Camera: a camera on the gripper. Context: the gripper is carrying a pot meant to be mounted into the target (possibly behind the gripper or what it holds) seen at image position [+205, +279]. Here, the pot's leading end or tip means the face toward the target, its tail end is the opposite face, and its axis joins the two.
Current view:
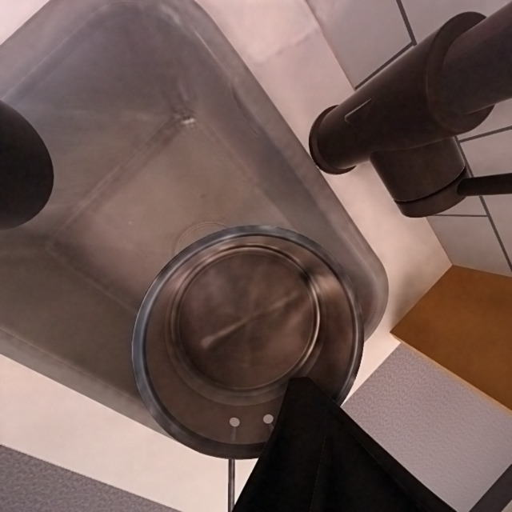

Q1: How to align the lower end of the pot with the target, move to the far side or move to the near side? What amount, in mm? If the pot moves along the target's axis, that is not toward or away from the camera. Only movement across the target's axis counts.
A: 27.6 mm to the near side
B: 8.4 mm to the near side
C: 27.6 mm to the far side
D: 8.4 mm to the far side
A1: A

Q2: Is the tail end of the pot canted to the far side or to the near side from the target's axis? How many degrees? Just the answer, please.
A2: 11.3° to the near side

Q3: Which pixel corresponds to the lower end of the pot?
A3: (249, 320)

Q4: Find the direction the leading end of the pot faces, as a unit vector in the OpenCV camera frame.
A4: [-0.17, -0.02, 0.99]

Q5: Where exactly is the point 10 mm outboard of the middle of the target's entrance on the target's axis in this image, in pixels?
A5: (205, 285)

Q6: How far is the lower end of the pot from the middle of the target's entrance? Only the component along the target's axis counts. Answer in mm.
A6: 9.9 mm

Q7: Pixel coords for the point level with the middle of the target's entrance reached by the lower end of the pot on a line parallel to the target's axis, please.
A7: (245, 312)
